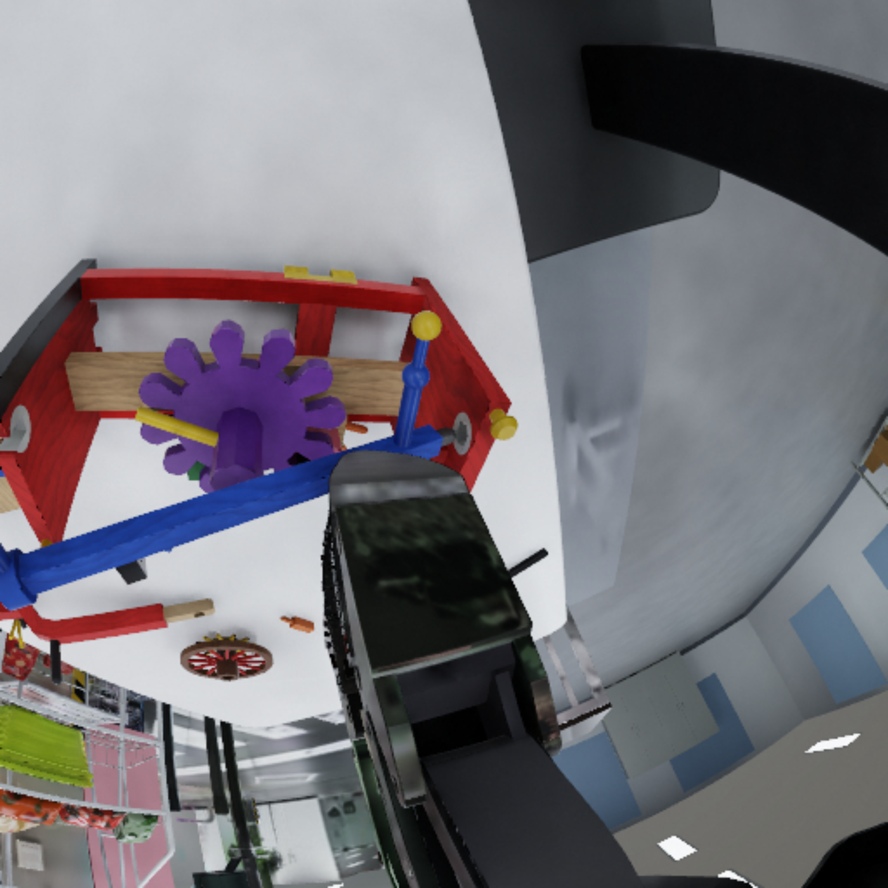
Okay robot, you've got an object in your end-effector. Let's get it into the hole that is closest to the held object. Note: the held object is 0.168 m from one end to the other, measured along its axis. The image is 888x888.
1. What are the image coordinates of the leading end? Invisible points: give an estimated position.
[452, 433]
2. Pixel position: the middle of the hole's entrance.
[462, 433]
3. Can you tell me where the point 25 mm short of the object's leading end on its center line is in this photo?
[392, 453]
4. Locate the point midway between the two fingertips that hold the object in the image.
[349, 464]
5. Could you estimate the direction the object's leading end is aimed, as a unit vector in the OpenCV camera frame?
[0.78, -0.26, 0.57]
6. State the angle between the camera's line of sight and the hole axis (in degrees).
64
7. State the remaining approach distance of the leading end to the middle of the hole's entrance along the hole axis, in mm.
3.9 mm
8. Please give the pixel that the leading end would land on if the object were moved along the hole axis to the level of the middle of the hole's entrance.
[462, 433]
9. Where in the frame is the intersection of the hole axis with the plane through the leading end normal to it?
[452, 433]
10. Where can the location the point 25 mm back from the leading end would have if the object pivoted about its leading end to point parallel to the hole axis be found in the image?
[383, 432]
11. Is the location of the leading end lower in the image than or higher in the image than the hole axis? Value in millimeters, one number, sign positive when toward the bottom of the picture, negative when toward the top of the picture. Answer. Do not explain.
0.1
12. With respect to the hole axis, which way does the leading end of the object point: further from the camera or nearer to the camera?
further
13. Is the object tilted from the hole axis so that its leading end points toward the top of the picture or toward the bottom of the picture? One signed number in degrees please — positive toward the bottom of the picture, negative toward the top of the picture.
-15
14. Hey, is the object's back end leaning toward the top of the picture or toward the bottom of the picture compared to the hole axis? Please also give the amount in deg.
15° down
